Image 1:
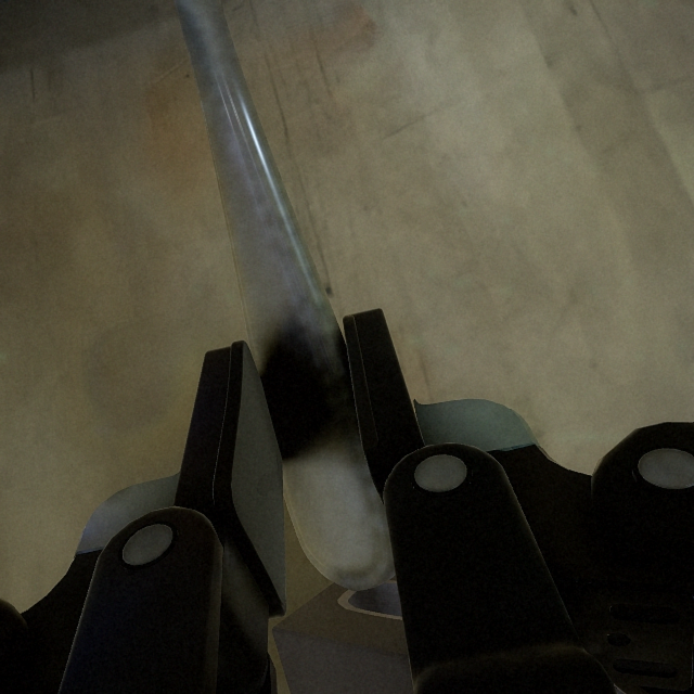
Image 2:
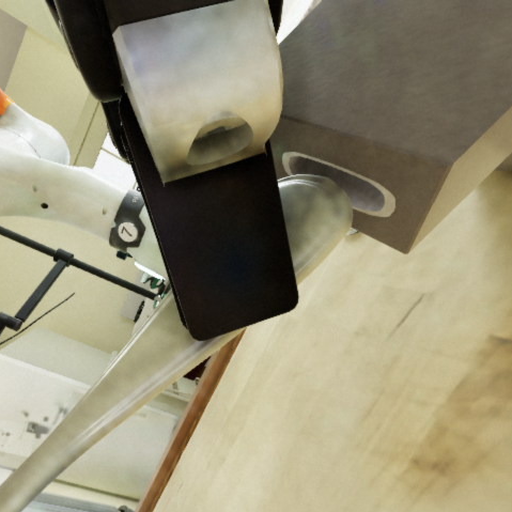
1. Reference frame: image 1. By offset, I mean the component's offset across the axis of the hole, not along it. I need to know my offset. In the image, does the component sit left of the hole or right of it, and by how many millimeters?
Left of it, 7.4 mm
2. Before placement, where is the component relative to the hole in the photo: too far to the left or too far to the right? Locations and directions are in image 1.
It's too far to the left.
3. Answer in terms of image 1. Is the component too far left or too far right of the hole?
left
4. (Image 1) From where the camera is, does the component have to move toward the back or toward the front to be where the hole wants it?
back
